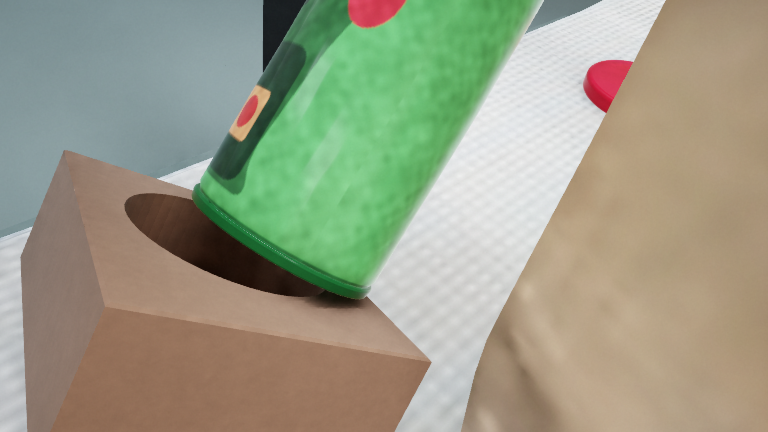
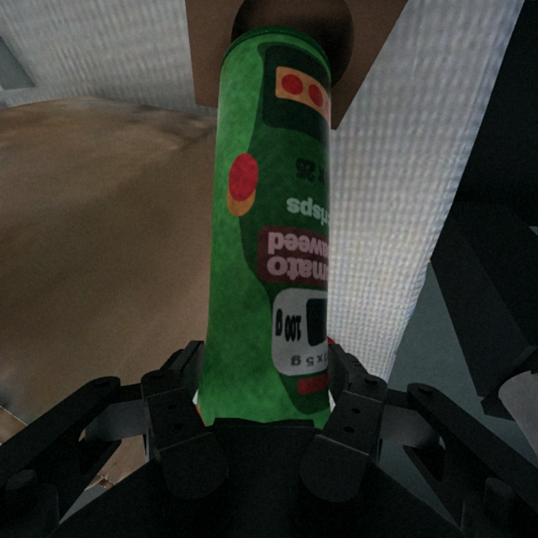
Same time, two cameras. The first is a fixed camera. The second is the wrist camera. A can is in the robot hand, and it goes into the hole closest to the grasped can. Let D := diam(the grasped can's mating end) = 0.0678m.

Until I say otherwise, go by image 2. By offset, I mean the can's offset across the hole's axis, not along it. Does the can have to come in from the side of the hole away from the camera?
Yes
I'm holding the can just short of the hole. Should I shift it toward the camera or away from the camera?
I should shift it toward the camera.
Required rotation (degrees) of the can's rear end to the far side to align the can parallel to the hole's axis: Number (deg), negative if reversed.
-8
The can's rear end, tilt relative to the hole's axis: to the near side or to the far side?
Far side
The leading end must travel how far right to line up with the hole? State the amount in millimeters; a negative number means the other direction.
9.0
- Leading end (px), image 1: [281, 244]
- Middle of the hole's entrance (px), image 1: [231, 241]
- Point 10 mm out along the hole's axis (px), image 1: [244, 214]
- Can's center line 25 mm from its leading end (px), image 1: [320, 181]
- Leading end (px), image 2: [275, 81]
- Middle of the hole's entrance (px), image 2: [291, 53]
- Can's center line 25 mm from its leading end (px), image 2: [274, 117]
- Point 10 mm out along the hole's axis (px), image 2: [291, 66]
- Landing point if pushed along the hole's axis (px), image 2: [275, 74]
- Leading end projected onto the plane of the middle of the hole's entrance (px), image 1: [274, 259]
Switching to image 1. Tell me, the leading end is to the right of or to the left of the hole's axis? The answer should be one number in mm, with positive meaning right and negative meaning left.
15.0
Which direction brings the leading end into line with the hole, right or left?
Left
